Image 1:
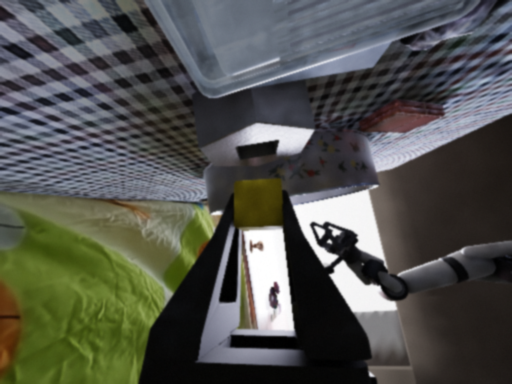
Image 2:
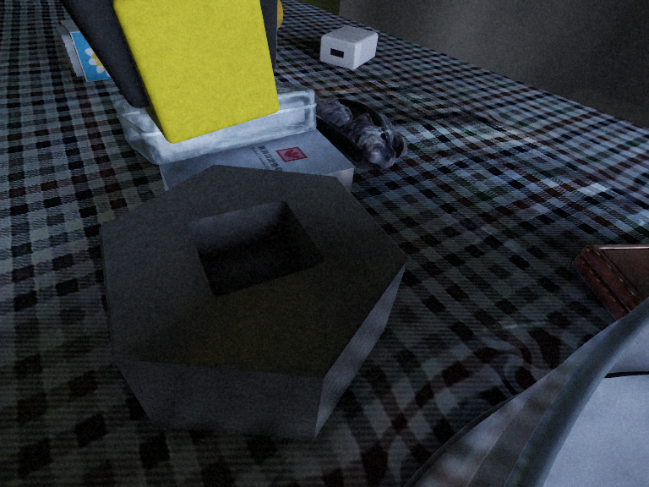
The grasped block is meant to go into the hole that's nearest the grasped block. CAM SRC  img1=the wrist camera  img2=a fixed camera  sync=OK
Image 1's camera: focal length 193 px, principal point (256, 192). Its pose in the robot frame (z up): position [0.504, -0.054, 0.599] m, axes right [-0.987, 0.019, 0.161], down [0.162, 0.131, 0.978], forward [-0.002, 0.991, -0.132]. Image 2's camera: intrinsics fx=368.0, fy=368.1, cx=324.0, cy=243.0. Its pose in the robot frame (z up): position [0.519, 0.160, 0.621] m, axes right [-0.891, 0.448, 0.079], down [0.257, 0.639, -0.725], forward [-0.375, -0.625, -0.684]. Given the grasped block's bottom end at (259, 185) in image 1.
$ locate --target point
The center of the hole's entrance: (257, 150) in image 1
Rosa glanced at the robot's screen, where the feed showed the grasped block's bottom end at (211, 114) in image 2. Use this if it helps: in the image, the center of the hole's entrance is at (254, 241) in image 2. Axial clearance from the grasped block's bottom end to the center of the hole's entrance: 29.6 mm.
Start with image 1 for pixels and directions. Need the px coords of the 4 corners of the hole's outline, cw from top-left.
(235, 146), (279, 139), (275, 154), (239, 159)

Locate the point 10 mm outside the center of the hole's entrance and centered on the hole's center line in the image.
(259, 163)

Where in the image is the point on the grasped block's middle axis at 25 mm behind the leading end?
(260, 225)

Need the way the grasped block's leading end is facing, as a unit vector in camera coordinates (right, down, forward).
[-0.03, -0.96, 0.27]

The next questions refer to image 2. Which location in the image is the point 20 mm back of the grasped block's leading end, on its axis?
(184, 23)

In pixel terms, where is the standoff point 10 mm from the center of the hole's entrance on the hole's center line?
(252, 213)

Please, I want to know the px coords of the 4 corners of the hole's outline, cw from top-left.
(186, 221), (284, 199), (326, 262), (213, 298)

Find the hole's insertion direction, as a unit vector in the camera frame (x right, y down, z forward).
[-0.08, 0.72, 0.68]

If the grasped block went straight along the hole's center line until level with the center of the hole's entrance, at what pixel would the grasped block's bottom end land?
(224, 206)

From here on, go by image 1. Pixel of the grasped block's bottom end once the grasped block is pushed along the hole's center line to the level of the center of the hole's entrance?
(252, 142)

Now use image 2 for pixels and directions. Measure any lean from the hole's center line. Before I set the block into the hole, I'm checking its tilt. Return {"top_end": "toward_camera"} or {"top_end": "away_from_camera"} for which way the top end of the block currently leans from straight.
{"top_end": "away_from_camera"}

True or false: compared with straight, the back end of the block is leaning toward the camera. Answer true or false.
false

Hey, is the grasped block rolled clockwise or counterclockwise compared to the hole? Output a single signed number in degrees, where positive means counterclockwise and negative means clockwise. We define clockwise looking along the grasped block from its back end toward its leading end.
4.5

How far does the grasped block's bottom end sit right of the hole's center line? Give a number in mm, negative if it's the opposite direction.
-7.6

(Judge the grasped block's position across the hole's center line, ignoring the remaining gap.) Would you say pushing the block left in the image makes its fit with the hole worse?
Yes

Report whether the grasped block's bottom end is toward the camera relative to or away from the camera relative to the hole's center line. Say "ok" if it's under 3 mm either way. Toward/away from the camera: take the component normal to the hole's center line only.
Away

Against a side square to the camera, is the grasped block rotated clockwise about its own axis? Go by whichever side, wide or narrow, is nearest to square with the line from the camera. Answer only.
No

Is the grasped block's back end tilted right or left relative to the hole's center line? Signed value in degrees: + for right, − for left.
-9.1

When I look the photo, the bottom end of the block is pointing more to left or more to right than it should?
right
